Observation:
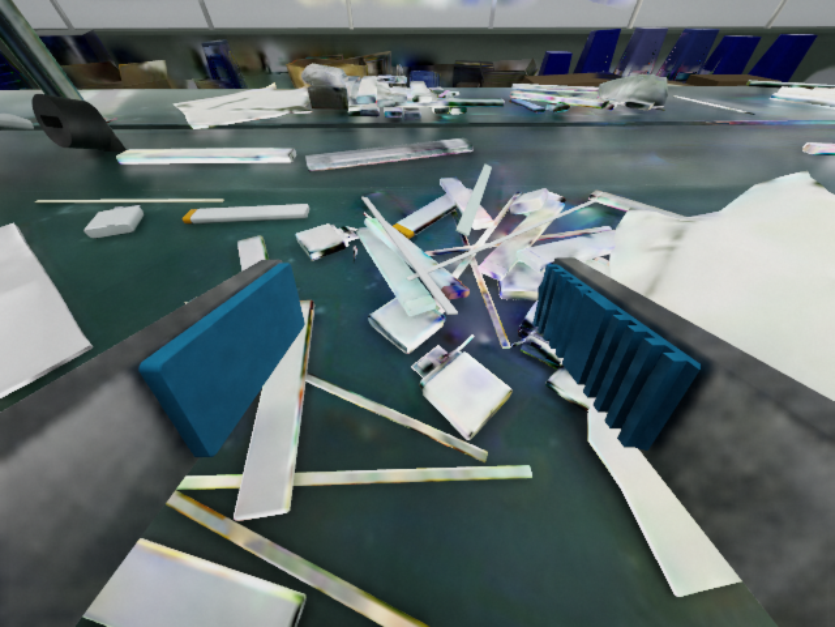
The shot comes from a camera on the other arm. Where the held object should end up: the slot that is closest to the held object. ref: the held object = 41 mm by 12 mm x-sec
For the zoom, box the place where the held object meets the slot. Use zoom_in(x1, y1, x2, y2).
zoom_in(0, 60, 140, 200)
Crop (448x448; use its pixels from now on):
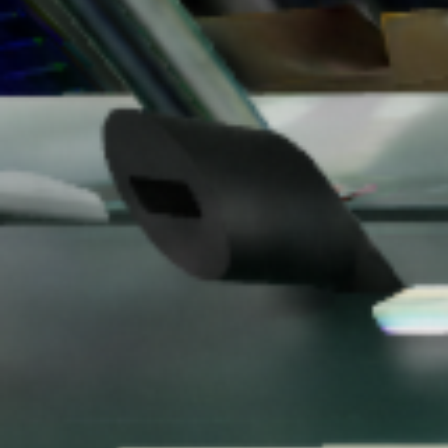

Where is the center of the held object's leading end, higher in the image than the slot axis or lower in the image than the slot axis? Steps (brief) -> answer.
Leading end at [71, 199], slot at [165, 197]
Gap along the axis ≈ 40.5 mm
Pushed straight in, it lands at [196, 211]
Its miss has a component of 12.2 px toward the bottom of the picture
Scale that way ≈ 2.73 px/mm
Offset = 12.2 / 2.73 = 4.5 mm
So: Lower

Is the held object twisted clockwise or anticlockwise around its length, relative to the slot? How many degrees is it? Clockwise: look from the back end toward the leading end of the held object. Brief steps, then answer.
Across its leading end, its midline runs from [64, 183] to [77, 214]
Matched to the slot, that would run from [62, 183] to [78, 215]
So it's rolled about 8° clockwise
So: Clockwise, 8°

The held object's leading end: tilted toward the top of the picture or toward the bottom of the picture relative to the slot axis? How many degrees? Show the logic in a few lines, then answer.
Leading end at [71, 199]
10 mm back along its center line: [36, 195]
If it were straight, that would be at [36, 195]
The difference has a component of 0.7 px toward the top of the picture
At about 3.14 px/mm, that's 0.7 / 3.14 = 0.2 mm
Its back end leans asin(0.2 / 10) = 1° that way, so its leading end points toward the bottom of the picture
So: Down, 1°

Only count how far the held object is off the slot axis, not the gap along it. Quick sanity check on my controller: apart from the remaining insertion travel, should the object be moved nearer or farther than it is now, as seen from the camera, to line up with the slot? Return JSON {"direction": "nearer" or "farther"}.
{"direction": "farther"}

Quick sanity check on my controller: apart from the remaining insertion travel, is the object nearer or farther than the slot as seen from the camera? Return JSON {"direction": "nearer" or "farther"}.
{"direction": "nearer"}
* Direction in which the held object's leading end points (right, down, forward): [0.26, -0.44, 0.86]
